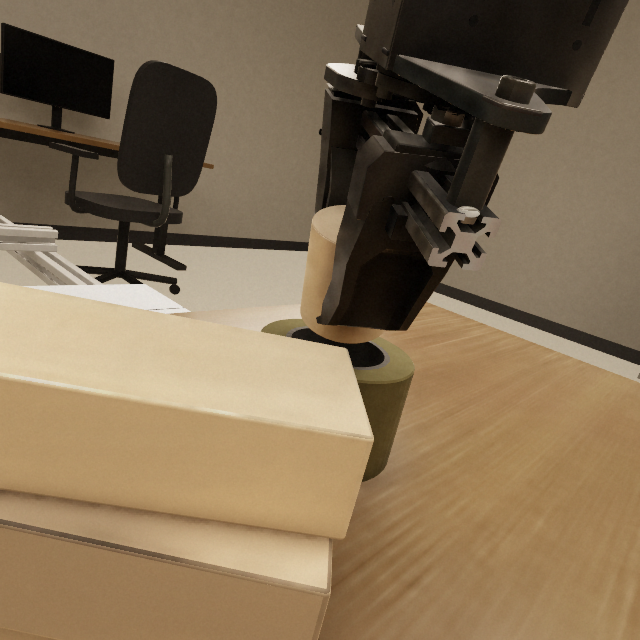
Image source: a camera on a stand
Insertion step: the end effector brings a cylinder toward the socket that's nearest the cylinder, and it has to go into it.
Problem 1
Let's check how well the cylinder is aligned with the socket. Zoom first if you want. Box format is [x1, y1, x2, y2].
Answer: [250, 250, 420, 420]
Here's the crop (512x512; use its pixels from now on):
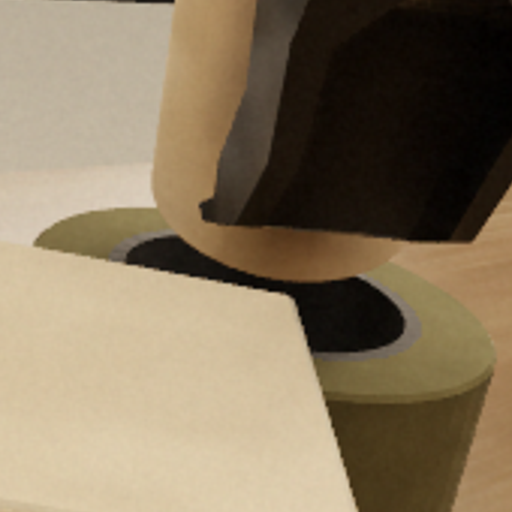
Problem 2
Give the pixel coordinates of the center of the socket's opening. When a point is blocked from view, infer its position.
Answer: [265, 288]
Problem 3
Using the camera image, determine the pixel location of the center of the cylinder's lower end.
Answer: [282, 195]
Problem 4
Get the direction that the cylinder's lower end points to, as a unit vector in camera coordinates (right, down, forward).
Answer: [-0.13, 0.80, 0.59]
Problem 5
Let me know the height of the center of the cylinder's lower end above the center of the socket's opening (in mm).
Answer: 12.0 mm
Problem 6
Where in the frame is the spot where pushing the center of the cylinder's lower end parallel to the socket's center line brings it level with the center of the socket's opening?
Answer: [257, 299]
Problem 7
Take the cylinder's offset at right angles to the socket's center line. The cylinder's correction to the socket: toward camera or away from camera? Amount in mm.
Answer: Away from camera, 4.1 mm.
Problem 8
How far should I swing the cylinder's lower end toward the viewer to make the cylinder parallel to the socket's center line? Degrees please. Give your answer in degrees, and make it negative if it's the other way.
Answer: 19.7
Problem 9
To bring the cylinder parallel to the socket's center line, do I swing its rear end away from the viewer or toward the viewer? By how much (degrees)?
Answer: Away, 19.7°
